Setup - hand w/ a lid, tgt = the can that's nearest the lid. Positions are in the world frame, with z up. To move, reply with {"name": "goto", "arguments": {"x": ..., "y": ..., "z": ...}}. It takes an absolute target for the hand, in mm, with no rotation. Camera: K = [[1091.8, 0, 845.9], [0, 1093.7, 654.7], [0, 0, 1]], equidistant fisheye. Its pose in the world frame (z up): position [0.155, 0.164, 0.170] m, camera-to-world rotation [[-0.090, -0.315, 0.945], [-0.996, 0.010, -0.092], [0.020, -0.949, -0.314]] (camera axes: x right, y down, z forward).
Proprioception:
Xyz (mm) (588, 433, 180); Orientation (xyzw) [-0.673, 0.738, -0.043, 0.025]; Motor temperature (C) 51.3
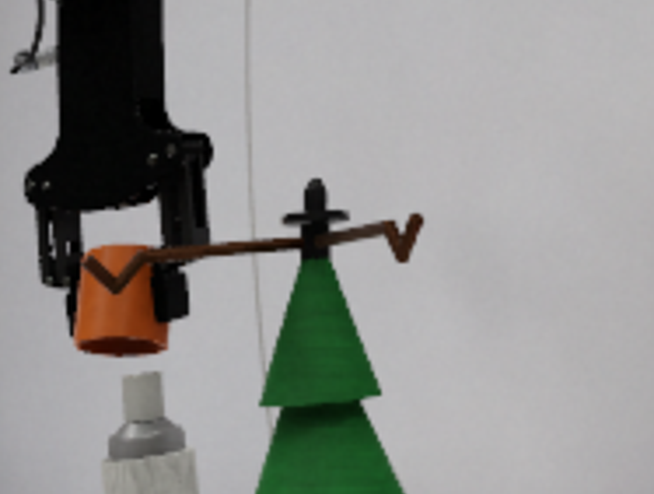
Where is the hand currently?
(588, 433, 180)

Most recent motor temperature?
51.3 C
